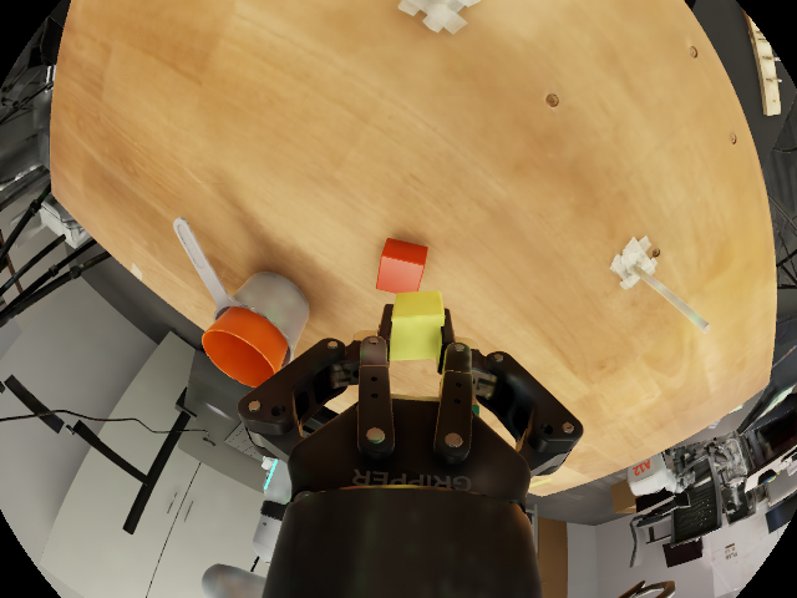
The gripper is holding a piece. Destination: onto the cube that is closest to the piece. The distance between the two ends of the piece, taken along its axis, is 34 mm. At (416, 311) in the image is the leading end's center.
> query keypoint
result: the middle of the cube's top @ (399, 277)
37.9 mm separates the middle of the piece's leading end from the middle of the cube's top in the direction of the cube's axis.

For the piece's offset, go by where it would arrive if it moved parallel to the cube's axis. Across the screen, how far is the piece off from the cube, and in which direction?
16.5 mm to the right
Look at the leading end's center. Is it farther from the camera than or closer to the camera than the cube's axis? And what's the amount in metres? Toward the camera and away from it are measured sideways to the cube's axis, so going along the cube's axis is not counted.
Closer, 0.0048 m
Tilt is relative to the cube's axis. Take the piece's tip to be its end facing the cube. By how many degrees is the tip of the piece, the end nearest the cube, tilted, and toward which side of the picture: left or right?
2.7° to the left
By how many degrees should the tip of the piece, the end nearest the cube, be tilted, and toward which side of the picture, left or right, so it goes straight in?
2.7° to the right
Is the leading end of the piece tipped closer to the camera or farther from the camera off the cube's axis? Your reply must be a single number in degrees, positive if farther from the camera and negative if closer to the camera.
16.0
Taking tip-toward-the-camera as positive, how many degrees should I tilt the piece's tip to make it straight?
16.0 degrees
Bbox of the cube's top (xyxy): [375, 254, 425, 299]
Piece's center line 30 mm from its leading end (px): (415, 335)
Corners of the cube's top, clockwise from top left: (380, 254), (425, 265), (416, 299), (375, 289)
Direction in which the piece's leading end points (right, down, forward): [0.06, -0.40, 0.91]
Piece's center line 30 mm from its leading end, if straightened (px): (409, 345)
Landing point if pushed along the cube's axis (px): (422, 277)
